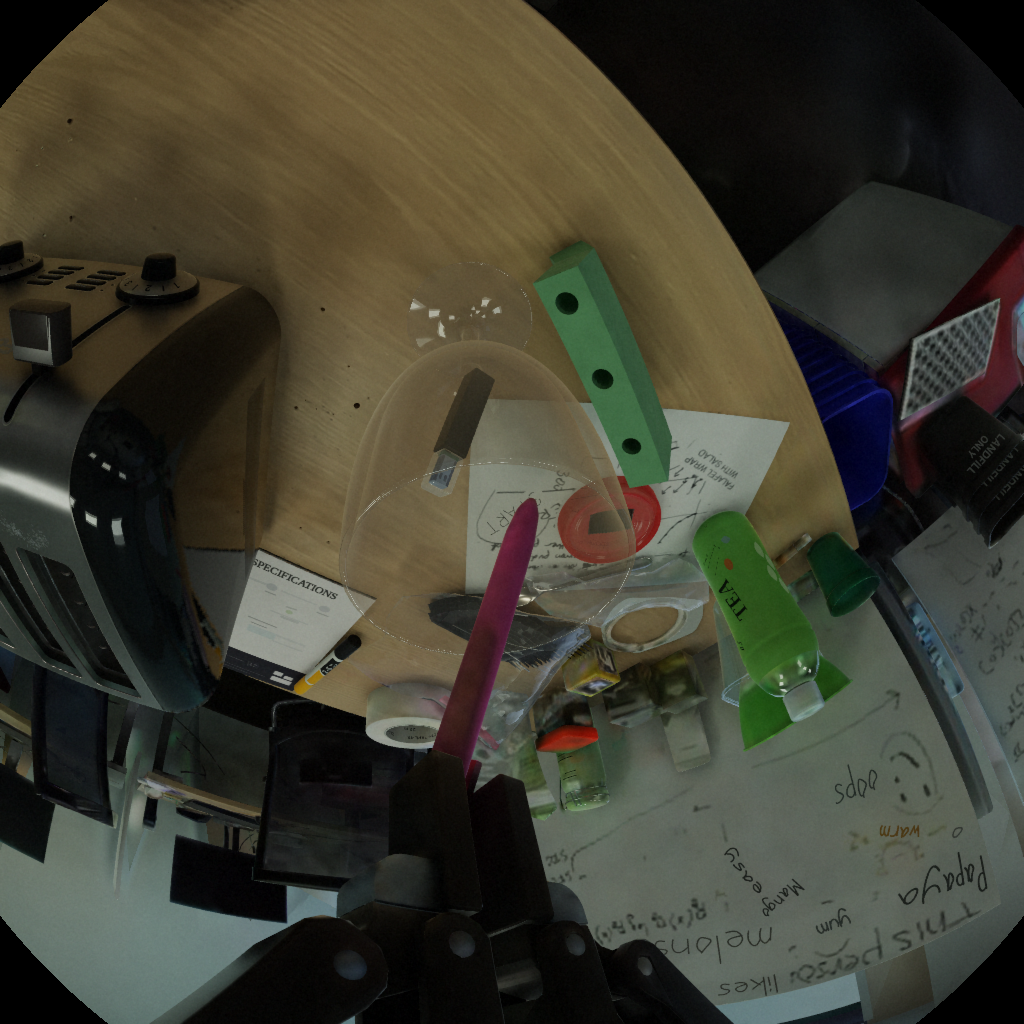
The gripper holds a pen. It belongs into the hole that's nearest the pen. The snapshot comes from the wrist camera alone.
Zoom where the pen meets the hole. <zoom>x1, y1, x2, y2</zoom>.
<zoom>380, 290, 760, 670</zoom>
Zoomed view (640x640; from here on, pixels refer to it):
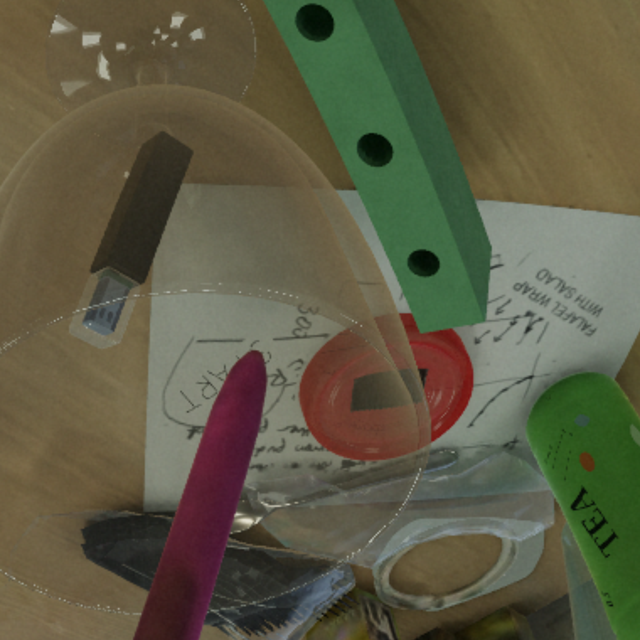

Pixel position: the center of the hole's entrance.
(374, 150)

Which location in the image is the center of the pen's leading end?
(256, 352)

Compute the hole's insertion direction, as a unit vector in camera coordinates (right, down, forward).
[0.32, -0.68, 0.66]

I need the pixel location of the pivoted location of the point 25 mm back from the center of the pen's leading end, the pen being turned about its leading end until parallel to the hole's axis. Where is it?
(217, 443)

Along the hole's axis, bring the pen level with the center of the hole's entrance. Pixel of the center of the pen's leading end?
(349, 134)

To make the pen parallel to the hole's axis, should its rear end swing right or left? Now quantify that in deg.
5 deg left

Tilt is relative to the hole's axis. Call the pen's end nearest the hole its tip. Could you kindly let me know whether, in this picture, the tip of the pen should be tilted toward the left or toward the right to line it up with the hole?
The tip should be tilted toward the right.

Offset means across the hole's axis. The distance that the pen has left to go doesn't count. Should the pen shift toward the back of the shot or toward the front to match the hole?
Toward the back

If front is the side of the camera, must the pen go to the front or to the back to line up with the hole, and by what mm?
To the back, 2.1 mm.

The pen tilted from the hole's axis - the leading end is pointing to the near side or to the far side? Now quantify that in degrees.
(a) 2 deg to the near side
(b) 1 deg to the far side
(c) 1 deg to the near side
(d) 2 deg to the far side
a

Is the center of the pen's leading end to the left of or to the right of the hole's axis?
left

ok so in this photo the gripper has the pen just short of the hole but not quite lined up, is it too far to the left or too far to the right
too far to the left
